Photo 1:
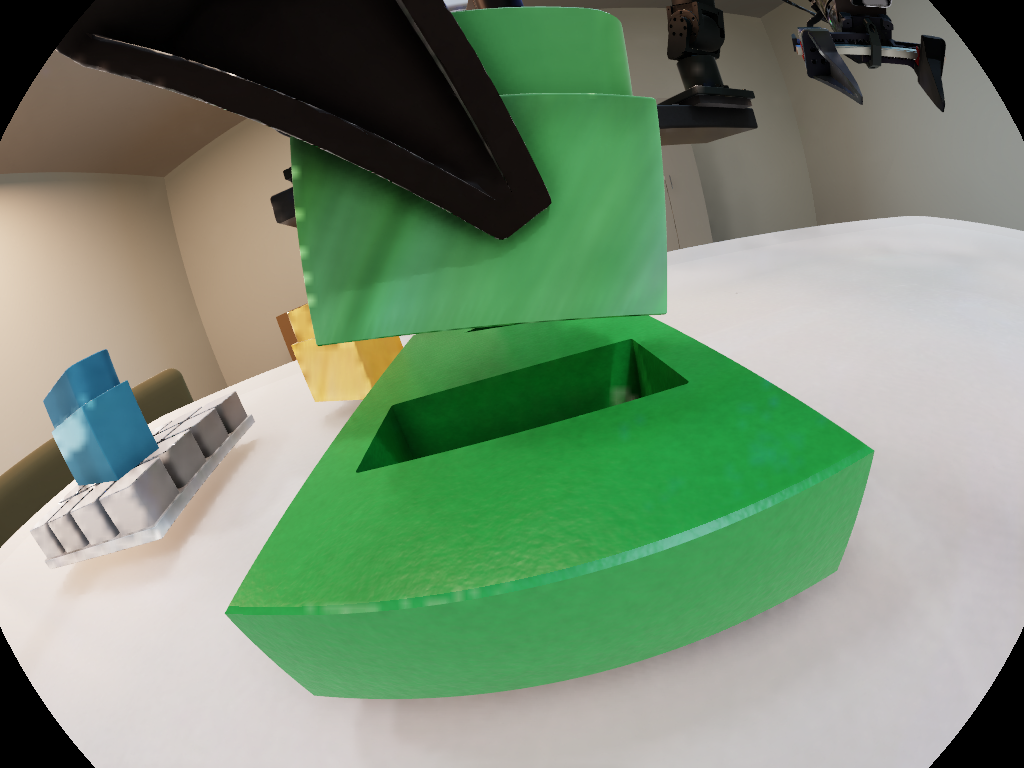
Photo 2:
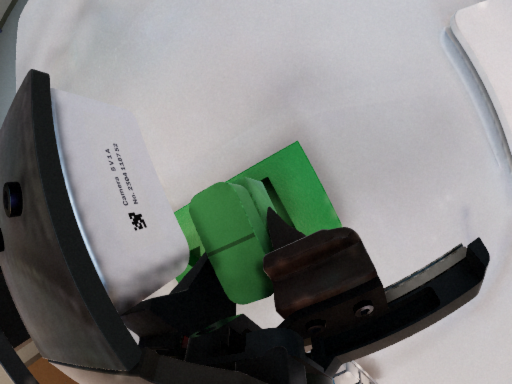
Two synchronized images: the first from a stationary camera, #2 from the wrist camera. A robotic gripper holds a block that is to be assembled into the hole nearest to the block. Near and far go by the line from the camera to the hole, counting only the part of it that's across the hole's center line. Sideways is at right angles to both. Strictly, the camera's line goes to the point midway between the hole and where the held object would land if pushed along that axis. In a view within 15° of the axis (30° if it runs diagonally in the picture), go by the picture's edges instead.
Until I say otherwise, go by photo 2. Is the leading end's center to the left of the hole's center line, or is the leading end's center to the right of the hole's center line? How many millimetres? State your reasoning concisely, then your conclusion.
Leading end at x=261, y=230, hole at x=269, y=222
Gap along the axis ≈ 18.0 mm
Pushed straight in, it lands at x=265, y=224
Its miss has a component of 2.4 px to the left
Scale that way ≈ 1.3 px/mm
Offset = 2.4 / 1.3 = 1.8 mm
Final answer: Left, 1.8 mm
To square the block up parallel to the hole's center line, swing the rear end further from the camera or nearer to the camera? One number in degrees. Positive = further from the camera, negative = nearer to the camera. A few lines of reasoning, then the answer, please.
Leading end at x=261, y=230
50 mm back along its center line: x=235, y=243
If it were straight, that would be at x=243, y=259
The difference has a component of 9.5 px nearer to the camera
At about 1.76 px/mm, that's 9.5 / 1.76 = 5.4 mm
Its rear end leans asin(5.4 / 50) = 6° that way, so its leading end points further from the camera
Final answer: 6
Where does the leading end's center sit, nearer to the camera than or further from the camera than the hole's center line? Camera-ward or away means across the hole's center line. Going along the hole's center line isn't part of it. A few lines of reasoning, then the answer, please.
Photo 2: leading end at x=261, y=230, hole at x=269, y=222
Photo 1: leading end at x=490, y=310, hole at x=513, y=396
Let g be the gap along the axis, d the offset away from photo 2's camera, and s the offset to the right in photo 2
s ≈ -1.9 mm
In photo 2 it looks 7.9 mm out along the axis: 0.3 g + 0.95 d + 0.02 s = 7.9
In photo 1 it looks 17.9 mm out along the axis: 0.92 g + 0.33 d - 0.18 s = 17.9
Solving: g = 18.1 mm, d = 2.6 mm
Final answer: Further
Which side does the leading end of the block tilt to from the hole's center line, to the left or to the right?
Right
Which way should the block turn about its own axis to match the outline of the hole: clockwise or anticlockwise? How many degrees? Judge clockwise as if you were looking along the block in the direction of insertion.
Anticlockwise, 1°
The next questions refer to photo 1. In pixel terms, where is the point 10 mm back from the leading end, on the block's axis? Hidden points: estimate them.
x=485, y=260
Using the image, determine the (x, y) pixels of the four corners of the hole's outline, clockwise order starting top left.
x=391, y=405, x=631, y=338, x=690, y=382, x=354, y=473
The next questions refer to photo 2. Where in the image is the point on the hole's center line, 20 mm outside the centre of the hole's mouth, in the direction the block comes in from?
x=265, y=229
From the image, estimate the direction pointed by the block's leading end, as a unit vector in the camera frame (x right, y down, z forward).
[0.28, 0.04, 0.96]
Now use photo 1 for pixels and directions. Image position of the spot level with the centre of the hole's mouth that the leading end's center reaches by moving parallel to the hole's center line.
x=513, y=390
